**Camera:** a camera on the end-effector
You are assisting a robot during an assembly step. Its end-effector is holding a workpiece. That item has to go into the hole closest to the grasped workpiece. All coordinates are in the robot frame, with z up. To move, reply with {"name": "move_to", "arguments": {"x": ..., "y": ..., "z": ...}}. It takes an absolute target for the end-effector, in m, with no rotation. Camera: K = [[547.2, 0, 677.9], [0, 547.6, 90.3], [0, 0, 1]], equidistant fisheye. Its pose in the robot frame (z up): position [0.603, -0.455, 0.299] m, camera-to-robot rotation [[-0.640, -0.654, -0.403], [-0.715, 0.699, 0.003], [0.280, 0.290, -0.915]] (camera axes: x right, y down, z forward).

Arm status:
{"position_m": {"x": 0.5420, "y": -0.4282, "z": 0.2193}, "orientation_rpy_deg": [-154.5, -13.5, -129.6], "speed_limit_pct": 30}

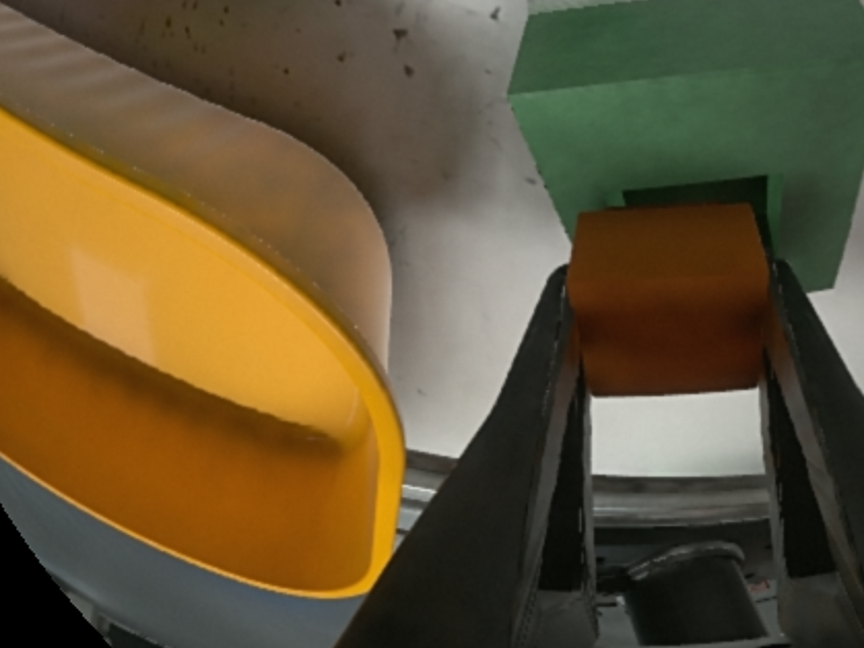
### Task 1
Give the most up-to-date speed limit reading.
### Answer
30%

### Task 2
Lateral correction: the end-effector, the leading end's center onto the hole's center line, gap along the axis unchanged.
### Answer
{"name": "move_to", "arguments": {"x": 0.5385, "y": -0.4340, "z": 0.2214}}
